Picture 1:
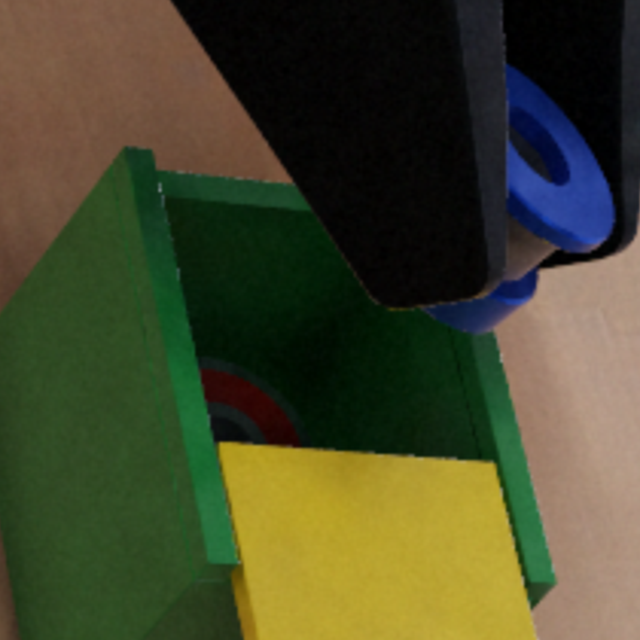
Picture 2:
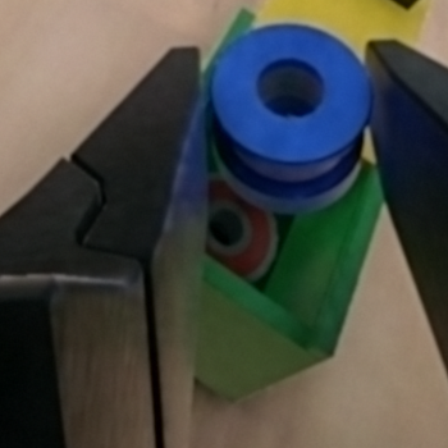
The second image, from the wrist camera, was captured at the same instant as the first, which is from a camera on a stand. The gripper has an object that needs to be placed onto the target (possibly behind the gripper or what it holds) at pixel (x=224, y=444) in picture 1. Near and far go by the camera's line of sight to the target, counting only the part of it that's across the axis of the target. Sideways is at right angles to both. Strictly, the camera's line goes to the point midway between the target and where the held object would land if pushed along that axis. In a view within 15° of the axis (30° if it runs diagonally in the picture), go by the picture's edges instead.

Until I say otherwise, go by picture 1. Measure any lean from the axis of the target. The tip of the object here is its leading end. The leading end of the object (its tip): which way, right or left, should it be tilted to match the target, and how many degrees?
Right, 10°
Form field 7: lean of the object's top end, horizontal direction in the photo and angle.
Right, 10°
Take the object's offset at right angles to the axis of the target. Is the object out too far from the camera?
Yes
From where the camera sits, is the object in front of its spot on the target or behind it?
behind
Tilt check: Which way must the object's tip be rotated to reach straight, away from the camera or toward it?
The tip must be rotated 21° away from the camera.
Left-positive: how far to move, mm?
1.5 mm
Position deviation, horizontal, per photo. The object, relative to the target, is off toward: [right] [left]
Right
